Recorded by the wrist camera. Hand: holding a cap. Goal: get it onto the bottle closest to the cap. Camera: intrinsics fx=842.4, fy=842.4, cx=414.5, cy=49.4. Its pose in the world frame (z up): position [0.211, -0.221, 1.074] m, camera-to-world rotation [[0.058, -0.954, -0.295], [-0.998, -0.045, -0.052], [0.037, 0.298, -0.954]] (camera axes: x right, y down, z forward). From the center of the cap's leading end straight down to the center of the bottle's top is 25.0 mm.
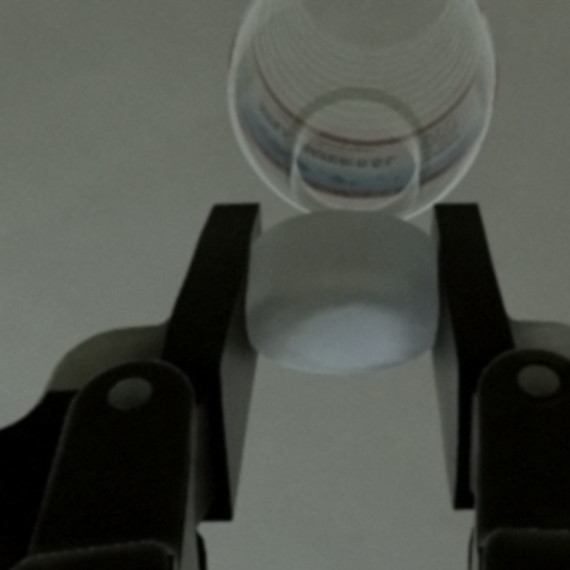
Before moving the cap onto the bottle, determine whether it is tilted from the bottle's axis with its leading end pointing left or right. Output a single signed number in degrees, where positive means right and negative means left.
-2.4
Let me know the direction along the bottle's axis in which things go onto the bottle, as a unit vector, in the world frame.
[0.00, 0.00, -1.00]
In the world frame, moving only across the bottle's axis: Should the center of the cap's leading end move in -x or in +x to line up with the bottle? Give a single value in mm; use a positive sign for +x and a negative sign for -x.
0.2
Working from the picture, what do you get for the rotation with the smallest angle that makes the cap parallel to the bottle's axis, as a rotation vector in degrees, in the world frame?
[-2, 29, 0]
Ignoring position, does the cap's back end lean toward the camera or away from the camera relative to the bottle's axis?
Away
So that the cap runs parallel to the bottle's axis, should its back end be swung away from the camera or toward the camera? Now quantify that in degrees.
29.0° toward
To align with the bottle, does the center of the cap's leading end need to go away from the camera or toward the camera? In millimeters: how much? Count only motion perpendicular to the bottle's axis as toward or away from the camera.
0.2 mm toward
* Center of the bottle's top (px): [355, 183]
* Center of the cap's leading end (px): [345, 261]
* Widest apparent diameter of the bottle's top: 129 px
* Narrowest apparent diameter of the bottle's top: 116 px
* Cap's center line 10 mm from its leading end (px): [343, 326]
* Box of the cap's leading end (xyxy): [246, 207, 442, 306]
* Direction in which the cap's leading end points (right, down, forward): [-0.03, -0.72, 0.69]
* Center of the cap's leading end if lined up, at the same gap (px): [349, 260]
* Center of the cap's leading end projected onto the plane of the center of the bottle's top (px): [351, 184]
